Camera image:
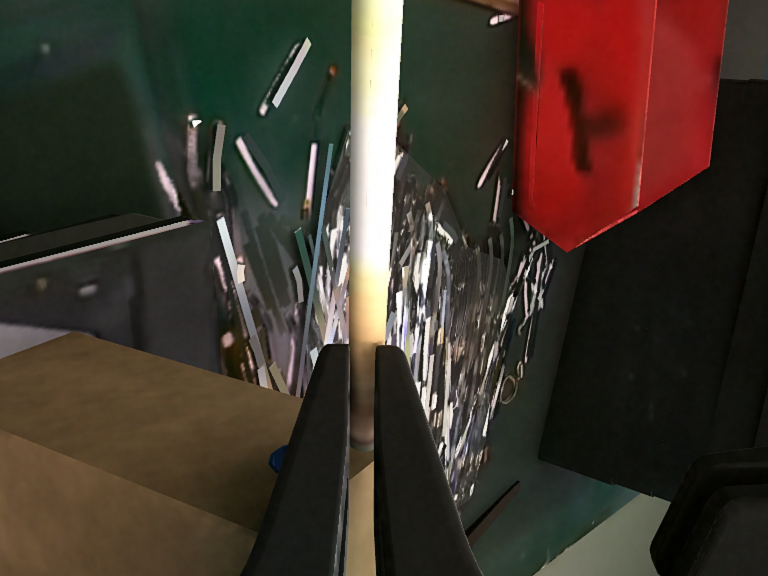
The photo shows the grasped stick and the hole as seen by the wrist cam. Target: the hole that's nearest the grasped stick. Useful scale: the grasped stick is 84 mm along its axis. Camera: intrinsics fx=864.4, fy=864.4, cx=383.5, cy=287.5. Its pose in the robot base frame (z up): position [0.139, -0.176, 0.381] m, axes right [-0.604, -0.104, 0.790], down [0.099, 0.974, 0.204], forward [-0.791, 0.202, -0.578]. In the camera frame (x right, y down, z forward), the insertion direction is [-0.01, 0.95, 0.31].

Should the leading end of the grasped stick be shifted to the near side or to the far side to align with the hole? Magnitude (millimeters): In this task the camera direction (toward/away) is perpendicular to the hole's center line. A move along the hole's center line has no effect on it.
1.0 mm to the far side
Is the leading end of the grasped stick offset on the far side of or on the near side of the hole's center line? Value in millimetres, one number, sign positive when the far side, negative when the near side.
-1.0
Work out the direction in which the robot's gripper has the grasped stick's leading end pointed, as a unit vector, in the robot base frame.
[-0.45, 0.85, -0.28]
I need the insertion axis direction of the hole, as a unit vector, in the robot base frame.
[-0.15, 0.99, 0.00]
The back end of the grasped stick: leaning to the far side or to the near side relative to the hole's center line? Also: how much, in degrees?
25 deg to the near side
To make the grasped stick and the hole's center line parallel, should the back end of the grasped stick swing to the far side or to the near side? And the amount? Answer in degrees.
25 deg to the far side
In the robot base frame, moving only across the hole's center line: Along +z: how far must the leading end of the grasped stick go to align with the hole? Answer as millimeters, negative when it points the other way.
-7.0
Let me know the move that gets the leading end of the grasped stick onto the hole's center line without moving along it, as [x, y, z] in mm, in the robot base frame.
[4.6, 0.7, -7.0]
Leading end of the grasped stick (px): (363, 438)
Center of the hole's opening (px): (306, 459)
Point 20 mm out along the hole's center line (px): (304, 332)
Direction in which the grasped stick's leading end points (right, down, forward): [-0.03, 0.72, 0.69]
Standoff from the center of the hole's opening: 3.9 mm
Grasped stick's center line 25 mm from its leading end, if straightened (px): (365, 273)
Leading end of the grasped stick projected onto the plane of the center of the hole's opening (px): (363, 462)
